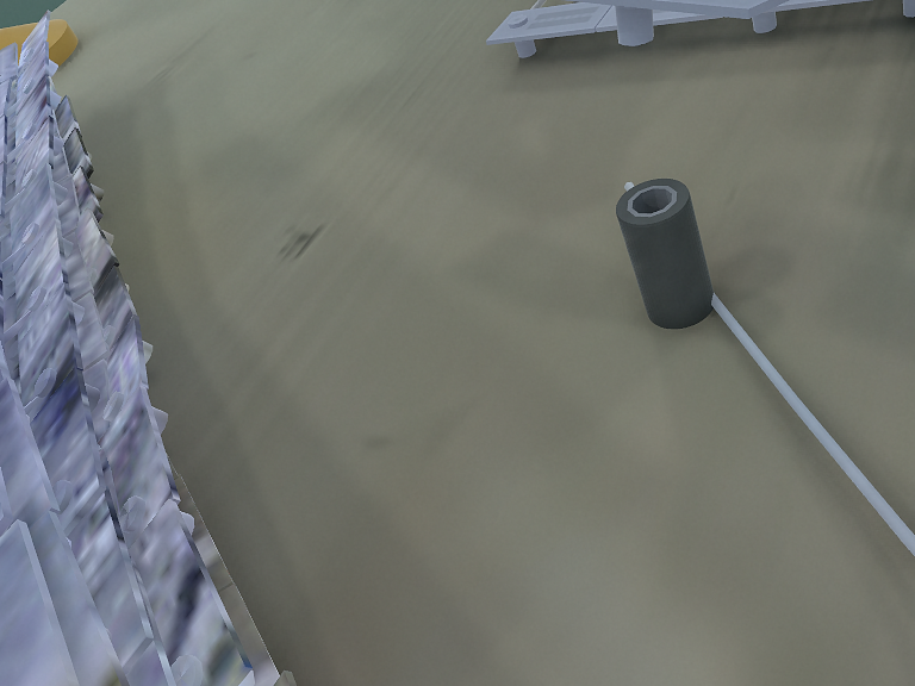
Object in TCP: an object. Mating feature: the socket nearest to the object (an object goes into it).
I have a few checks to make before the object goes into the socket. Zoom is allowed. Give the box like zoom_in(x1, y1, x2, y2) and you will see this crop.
zoom_in(540, 0, 830, 290)
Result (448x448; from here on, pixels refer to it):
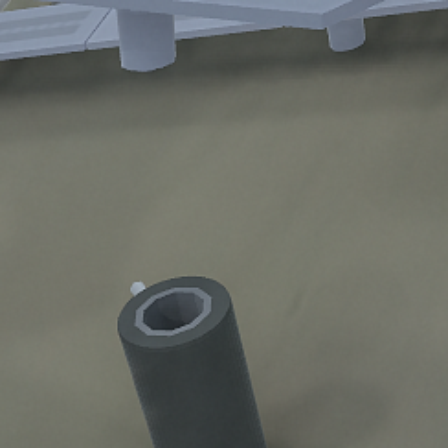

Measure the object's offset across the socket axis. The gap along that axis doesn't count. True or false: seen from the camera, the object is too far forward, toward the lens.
False

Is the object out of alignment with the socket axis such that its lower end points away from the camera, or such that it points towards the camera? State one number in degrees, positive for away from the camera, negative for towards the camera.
-10

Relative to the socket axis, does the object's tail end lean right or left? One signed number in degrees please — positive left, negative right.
-11

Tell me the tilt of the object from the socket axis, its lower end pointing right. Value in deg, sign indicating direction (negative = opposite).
-11
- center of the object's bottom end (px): [148, 62]
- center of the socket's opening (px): [172, 311]
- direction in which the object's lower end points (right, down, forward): [0.17, 0.83, 0.54]
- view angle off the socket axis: 55 degrees
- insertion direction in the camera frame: [0.35, 0.69, 0.63]
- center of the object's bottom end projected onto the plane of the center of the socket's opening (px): [201, 273]
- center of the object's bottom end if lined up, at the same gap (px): [114, 99]
